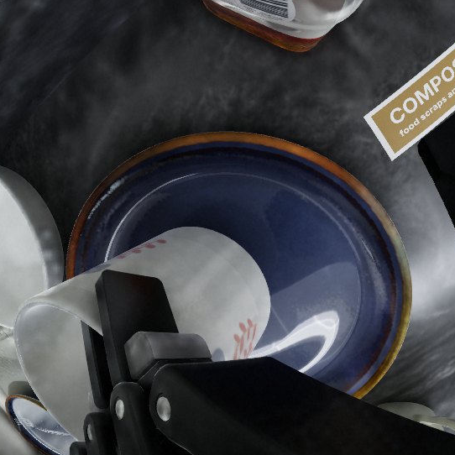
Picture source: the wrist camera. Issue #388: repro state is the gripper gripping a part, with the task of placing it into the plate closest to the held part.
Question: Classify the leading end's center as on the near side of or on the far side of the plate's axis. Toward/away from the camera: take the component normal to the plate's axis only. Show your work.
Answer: Leading end at (200, 294), plate at (224, 320)
Gap along the axis ≈ 12.2 mm
Pushed straight in, it lands at (206, 284)
Its miss has a component of 25.3 px to the near side
Scale that way ≈ 1.35 px/mm
Offset = 25.3 / 1.35 = 18.7 mm
Final answer: near side
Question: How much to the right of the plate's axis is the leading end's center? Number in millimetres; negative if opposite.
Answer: -19.0
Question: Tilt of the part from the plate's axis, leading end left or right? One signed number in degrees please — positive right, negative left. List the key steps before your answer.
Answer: Leading end at (200, 294)
50 mm back along its center line: (150, 339)
If it were straight, that would be at (169, 347)
The difference has a component of 20.3 px left
At about 2.25 px/mm, that's 20.3 / 2.25 = 9.0 mm
Its tail end leans asin(9.0 / 50) = 10° that way, so its leading end points right
Final answer: 10
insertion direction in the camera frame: [0.31, -0.13, 0.94]
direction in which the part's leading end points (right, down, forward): [0.48, -0.09, 0.87]
